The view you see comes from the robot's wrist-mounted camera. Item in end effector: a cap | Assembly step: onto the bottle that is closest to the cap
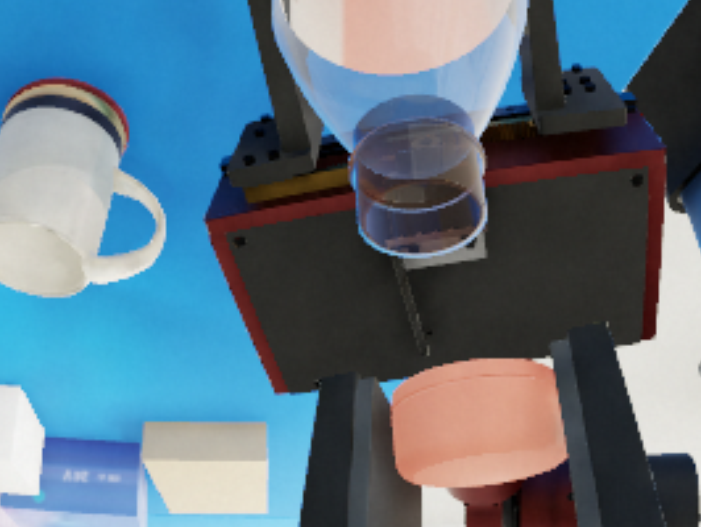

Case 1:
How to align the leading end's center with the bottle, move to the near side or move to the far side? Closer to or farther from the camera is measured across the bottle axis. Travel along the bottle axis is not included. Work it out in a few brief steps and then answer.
Leading end at [475, 388], bottle at [423, 220]
Gap along the axis ≈ 34.5 mm
Pushed straight on, it lands at [452, 229]
Its miss has a component of 12.8 px to the far side
Scale that way ≈ 3.01 px/mm
Offset = 12.8 / 3.01 = 4.3 mm
Answer: near side

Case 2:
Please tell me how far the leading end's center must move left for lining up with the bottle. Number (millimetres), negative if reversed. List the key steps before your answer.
Leading end at [475, 388], bottle at [423, 220]
Gap along the axis ≈ 34.5 mm
Pushed straight on, it lands at [452, 229]
Its miss has a component of 27.3 px right
Scale that way ≈ 5.08 px/mm
Offset = 27.3 / 5.08 = 5.4 mm
Answer: 5.4

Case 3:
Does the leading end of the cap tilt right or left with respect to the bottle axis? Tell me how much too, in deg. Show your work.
Leading end at [475, 388]
10 mm back along its center line: [482, 443]
If it were straight, that would be at [482, 442]
The difference has a component of 0.6 px left
At about 5.88 px/mm, that's 0.6 / 5.88 = 0.1 mm
Its back end leans asin(0.1 / 10) = 1° that way, so its leading end points right
Answer: right, 1 degree

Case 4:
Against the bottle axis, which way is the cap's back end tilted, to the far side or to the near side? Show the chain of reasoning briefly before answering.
If it were straight, the cap would be seen about 67° from end-on
It's seen about 71° from end-on
Its back end leans 71 - 67 = 4° to the far side, so its leading end points to the near side
Answer: far side

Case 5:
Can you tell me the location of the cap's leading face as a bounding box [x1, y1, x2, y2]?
[391, 355, 557, 414]

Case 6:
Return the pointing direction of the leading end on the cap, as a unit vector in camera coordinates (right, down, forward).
[-0.11, -0.91, 0.40]

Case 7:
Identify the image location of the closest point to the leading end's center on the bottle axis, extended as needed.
[442, 382]
